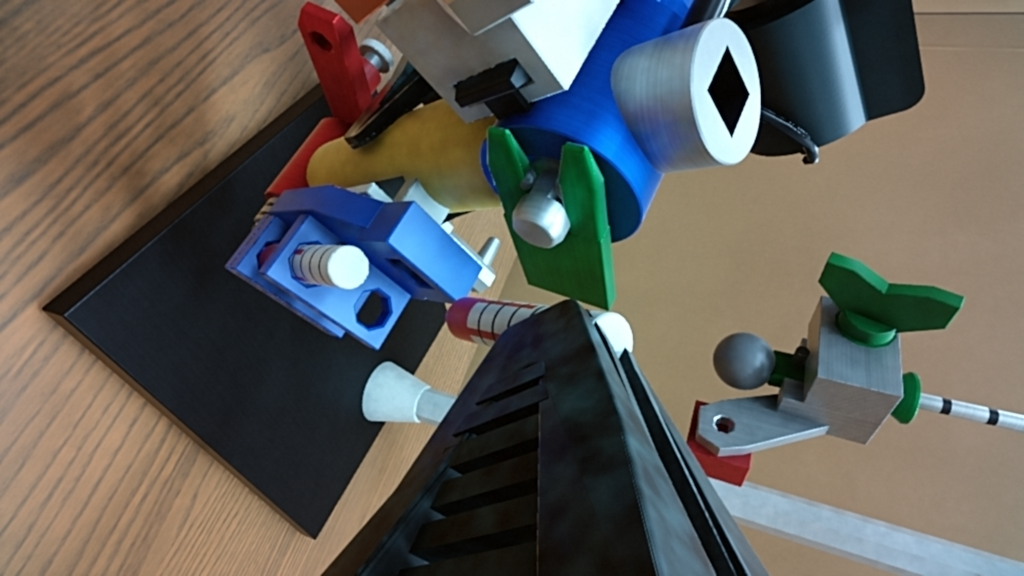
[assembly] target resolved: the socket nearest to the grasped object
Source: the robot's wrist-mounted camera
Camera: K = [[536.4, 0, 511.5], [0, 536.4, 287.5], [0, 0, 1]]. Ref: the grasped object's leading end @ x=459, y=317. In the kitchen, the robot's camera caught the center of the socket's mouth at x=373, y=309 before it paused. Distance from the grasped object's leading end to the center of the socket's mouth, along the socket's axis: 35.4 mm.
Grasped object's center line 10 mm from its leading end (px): x=483, y=321
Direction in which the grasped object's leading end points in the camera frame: [-0.53, -0.04, 0.84]
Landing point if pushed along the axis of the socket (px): x=375, y=302
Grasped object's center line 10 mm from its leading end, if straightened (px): x=490, y=322
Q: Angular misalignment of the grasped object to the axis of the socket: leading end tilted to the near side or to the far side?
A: Far side
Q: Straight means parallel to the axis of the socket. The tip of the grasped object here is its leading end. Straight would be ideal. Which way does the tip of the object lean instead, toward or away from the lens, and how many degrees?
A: Away from the lens, 11°
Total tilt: 11 deg
